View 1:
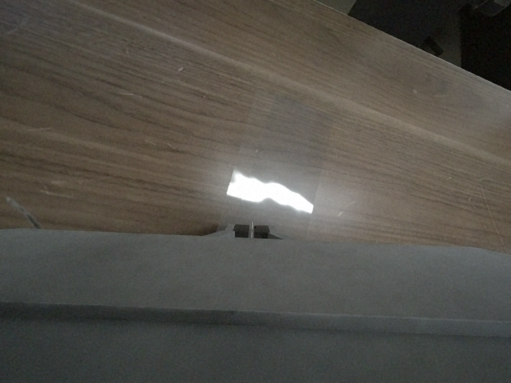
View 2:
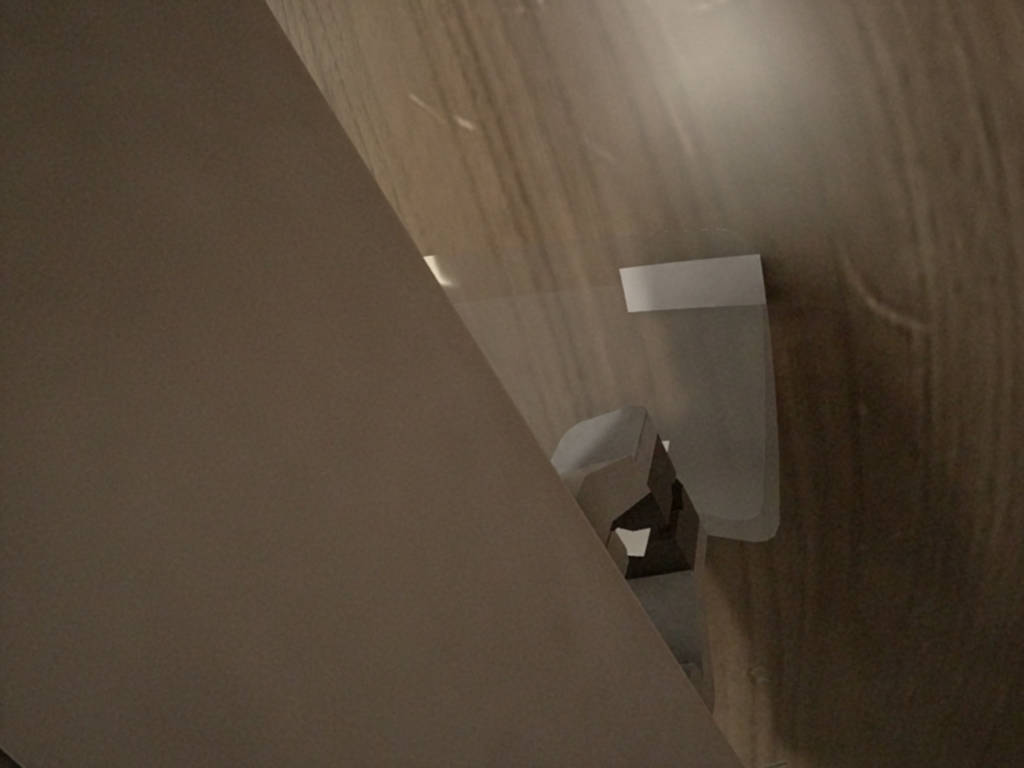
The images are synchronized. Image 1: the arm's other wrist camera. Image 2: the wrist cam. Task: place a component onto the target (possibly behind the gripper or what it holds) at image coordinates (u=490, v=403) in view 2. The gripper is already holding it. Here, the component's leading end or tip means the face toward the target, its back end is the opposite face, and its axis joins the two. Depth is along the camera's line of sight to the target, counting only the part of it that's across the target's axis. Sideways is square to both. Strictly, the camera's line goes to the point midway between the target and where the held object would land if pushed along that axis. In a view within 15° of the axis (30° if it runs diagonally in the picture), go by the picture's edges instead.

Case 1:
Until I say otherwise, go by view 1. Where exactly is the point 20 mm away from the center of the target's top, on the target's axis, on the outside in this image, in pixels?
[279, 168]
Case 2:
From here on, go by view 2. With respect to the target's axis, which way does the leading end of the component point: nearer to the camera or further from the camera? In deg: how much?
nearer, 1°
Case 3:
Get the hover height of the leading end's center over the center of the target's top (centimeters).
0.26 cm
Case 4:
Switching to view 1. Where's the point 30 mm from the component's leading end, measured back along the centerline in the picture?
[303, 167]
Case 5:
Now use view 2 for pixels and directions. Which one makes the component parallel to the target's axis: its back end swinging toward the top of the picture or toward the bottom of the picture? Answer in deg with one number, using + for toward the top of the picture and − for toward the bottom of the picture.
-1
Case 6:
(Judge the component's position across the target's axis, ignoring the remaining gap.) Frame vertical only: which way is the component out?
Toward the top
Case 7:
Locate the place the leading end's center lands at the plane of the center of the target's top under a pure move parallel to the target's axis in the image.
[476, 362]
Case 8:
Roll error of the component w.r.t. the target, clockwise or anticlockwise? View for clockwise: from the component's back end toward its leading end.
clockwise
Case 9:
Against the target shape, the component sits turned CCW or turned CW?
CW
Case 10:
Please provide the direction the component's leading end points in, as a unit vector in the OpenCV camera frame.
[0.63, -0.38, 0.68]
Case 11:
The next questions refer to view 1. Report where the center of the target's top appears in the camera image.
[271, 174]
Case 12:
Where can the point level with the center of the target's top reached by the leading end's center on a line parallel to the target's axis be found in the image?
[284, 178]
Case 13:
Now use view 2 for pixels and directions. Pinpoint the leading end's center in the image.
[470, 365]
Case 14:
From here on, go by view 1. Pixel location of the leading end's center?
[285, 177]
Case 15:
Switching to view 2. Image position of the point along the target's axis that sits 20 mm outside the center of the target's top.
[438, 437]
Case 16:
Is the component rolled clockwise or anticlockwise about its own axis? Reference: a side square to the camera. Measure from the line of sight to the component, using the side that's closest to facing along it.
clockwise
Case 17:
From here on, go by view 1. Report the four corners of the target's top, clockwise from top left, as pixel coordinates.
[256, 85], [319, 110], [287, 276], [207, 259]
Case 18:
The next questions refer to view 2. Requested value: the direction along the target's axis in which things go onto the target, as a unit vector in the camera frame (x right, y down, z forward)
[0.61, -0.39, 0.69]
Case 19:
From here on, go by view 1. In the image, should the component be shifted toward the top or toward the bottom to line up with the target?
Toward the top
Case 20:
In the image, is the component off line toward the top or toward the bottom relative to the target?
Toward the bottom
